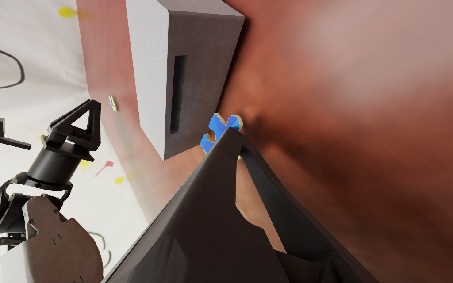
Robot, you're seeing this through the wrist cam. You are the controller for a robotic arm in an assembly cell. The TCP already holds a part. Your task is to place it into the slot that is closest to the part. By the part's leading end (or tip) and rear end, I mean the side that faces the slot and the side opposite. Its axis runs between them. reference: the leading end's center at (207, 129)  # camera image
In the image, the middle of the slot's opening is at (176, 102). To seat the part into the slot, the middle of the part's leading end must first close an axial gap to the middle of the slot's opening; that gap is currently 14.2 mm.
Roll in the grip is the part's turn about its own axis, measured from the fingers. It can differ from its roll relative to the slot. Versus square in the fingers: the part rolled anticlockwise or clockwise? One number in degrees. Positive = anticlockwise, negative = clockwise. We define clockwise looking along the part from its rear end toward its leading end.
+15
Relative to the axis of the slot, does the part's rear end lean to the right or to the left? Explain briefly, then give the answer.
Leading end at (207, 129)
10 mm back along its center line: (216, 140)
If it were straight, that would be at (217, 140)
The difference has a component of 1.0 px to the left
At about 1.62 px/mm, that's 1.0 / 1.62 = 0.6 mm
Its rear end leans asin(0.6 / 10) = 3° that way, so its leading end points to the right
So: left
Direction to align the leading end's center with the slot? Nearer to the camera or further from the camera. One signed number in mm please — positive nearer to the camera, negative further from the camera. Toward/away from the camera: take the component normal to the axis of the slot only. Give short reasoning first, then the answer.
Leading end at (207, 129), slot at (176, 102)
Gap along the axis ≈ 14.2 mm
Pushed straight in, it lands at (195, 115)
Its miss has a component of 21.4 px further from the camera
Scale that way ≈ 1.01 px/mm
Offset = 21.4 / 1.01 = 21.2 mm
So: +21.2
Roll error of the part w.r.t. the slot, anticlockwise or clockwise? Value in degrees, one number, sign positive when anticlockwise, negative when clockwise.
-7
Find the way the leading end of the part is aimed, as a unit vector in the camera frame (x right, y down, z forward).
[-0.58, -0.74, 0.35]
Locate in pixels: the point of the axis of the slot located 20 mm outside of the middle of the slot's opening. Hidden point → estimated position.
(197, 126)
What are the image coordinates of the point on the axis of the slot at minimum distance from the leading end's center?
(191, 119)
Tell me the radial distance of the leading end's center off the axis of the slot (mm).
21.4
